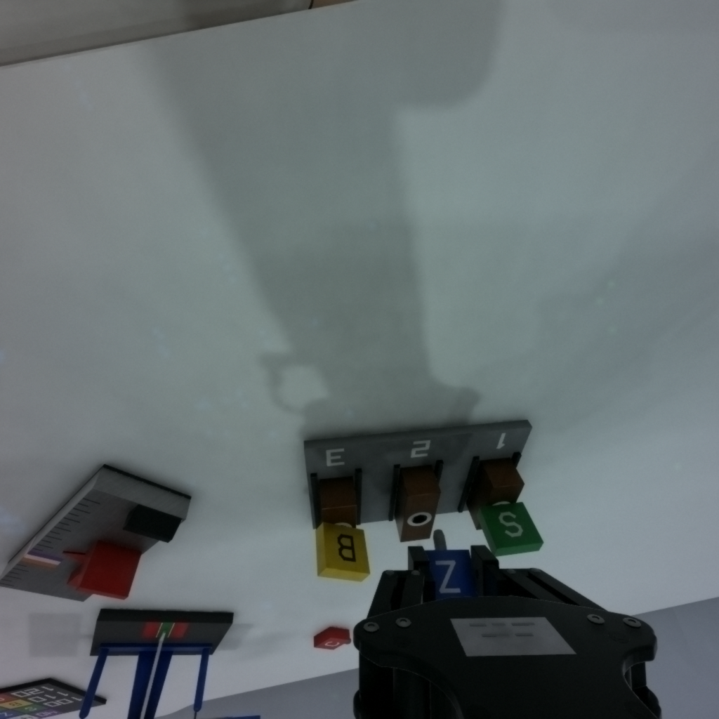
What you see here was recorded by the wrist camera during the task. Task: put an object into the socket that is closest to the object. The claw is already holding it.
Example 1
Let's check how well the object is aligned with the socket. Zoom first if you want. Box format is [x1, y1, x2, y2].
[340, 490, 480, 630]
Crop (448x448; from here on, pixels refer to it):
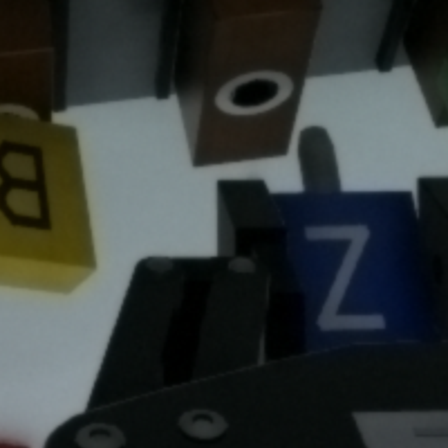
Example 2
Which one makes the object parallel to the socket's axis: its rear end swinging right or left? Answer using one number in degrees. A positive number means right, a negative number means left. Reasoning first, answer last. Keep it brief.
Leading end at (312, 130)
30 mm back along its center line: (347, 339)
If it were straight, that would be at (373, 329)
The difference has a component of 28.1 px left
At about 6.87 px/mm, that's 28.1 / 6.87 = 4.1 mm
Its rear end leans asin(4.1 / 30) = 8° that way, so its leading end points right
Answer: 8
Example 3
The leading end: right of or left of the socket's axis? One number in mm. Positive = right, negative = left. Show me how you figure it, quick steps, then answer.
Leading end at (312, 130), socket at (254, 93)
Gap along the axis ≈ 12.6 mm
Pushed straight in, it lands at (291, 60)
Its miss has a component of 44.6 px right
Scale that way ≈ 5.74 px/mm
Offset = 44.6 / 5.74 = 7.8 mm
Answer: 7.8
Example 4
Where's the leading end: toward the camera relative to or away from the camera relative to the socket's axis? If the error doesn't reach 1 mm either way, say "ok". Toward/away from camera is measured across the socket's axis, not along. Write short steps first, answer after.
Leading end at (312, 130), socket at (254, 93)
Gap along the axis ≈ 12.6 mm
Pushed straight in, it lands at (291, 60)
Its miss has a component of 21.8 px toward the camera
Scale that way ≈ 2.97 px/mm
Offset = 21.8 / 2.97 = 7.3 mm
Answer: Toward
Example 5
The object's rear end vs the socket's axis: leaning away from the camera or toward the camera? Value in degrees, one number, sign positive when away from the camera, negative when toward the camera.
4
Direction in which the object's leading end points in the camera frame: [-0.02, -0.69, 0.72]
